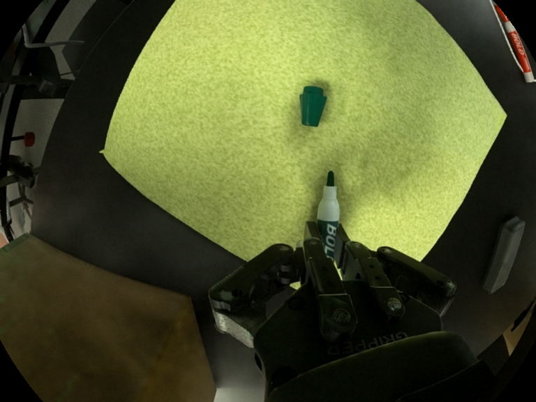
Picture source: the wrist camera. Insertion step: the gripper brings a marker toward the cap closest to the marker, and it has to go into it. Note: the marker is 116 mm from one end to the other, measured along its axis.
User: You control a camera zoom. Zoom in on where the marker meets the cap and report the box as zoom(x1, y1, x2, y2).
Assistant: zoom(270, 90, 400, 220)
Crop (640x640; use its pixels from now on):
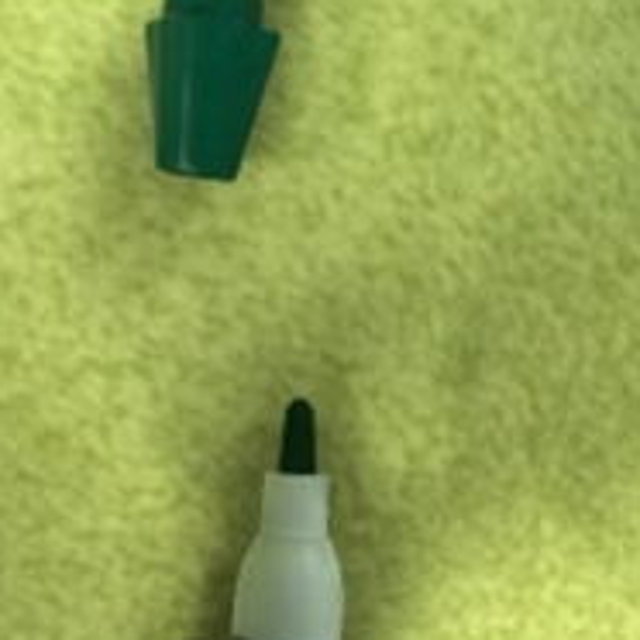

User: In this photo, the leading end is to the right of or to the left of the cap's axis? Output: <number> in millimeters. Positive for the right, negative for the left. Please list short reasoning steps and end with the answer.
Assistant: Leading end at (300, 397), cap at (195, 175)
Gap along the axis ≈ 31.3 mm
Pushed straight in, it lands at (330, 198)
Its miss has a component of 136.8 px to the right
Scale that way ≈ 6.66 px/mm
Offset = 136.8 / 6.66 = 20.5 mm
Final answer: 20.5

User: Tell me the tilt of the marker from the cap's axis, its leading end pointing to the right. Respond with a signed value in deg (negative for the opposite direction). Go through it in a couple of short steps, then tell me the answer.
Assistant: Leading end at (300, 397)
30 mm back along its center line: (289, 589)
If it were straight, that would be at (267, 577)
The difference has a component of 21.6 px to the right
At about 6.15 px/mm, that's 21.6 / 6.15 = 3.5 mm
Its back end leans asin(3.5 / 30) = 7° that way, so its leading end points to the left
Final answer: -7

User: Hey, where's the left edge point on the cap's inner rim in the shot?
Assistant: (158, 171)

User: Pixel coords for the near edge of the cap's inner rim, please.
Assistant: (193, 173)

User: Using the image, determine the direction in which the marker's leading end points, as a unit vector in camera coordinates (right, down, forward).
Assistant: [0.03, -0.99, -0.11]
